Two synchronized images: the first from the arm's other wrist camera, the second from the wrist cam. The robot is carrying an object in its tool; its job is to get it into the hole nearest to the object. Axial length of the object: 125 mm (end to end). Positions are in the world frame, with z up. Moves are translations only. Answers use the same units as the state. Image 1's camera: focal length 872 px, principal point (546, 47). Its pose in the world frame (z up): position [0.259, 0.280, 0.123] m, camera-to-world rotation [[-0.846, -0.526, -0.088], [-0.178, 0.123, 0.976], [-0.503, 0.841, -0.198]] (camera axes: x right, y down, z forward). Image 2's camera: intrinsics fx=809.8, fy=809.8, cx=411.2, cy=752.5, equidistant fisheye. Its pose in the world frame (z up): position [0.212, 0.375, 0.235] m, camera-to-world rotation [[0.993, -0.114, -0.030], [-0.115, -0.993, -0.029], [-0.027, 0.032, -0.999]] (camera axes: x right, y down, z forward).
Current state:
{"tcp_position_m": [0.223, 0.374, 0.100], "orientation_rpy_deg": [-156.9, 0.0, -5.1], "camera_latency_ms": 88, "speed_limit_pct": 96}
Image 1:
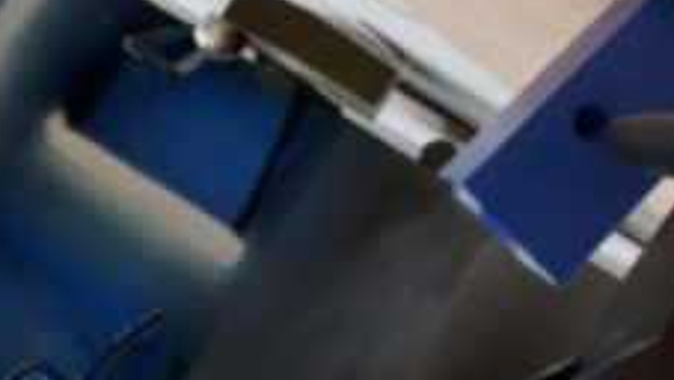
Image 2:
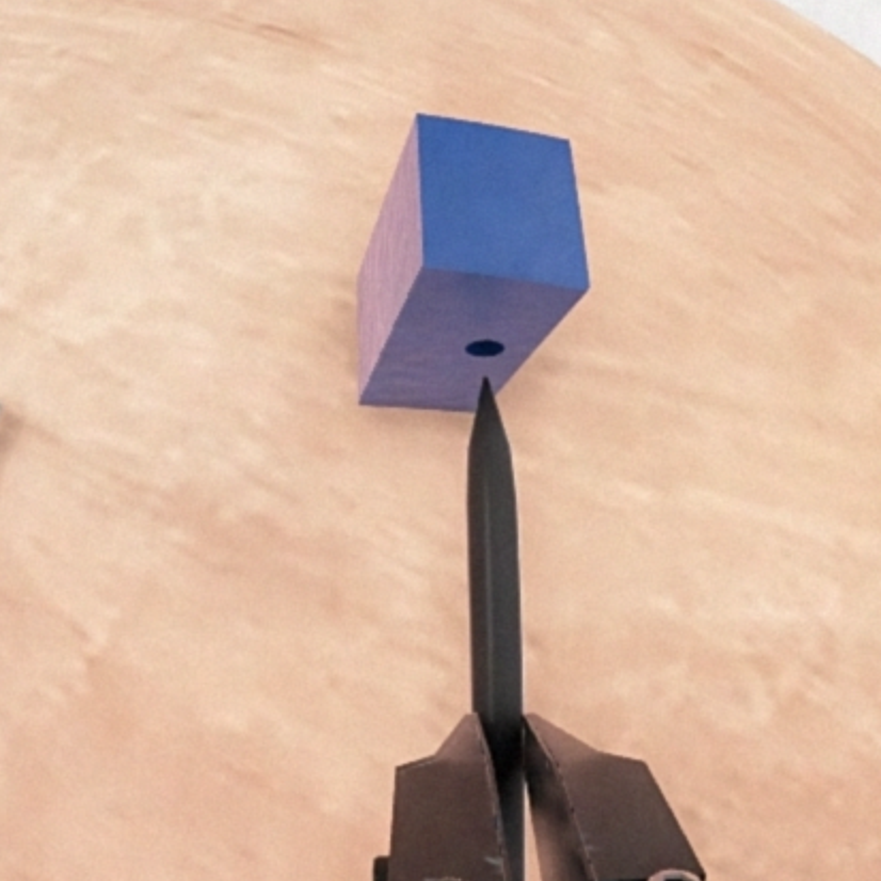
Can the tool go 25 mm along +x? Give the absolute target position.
[0.248, 0.374, 0.100]

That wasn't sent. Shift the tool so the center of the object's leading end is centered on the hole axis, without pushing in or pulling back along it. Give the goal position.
[0.223, 0.374, 0.097]
